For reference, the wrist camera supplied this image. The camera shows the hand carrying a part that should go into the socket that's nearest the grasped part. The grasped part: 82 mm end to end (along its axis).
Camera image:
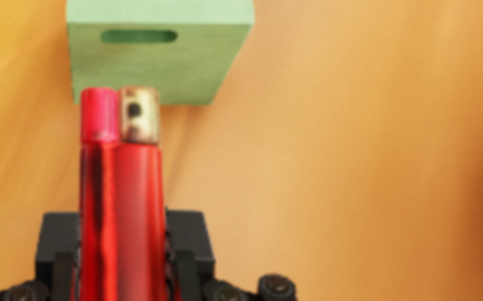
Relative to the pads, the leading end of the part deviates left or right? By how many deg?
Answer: 0°
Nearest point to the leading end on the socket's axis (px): (140, 91)

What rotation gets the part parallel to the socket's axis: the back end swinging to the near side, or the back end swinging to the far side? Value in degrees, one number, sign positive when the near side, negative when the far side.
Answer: -6
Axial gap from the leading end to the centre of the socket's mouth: 16.0 mm

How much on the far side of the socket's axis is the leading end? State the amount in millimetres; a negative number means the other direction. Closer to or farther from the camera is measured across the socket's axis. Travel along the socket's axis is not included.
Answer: -1.8

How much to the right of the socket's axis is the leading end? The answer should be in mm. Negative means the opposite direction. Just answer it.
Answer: -5.7
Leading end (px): (119, 90)
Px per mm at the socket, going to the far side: 1.3
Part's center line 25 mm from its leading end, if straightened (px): (120, 186)
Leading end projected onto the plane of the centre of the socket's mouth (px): (118, 34)
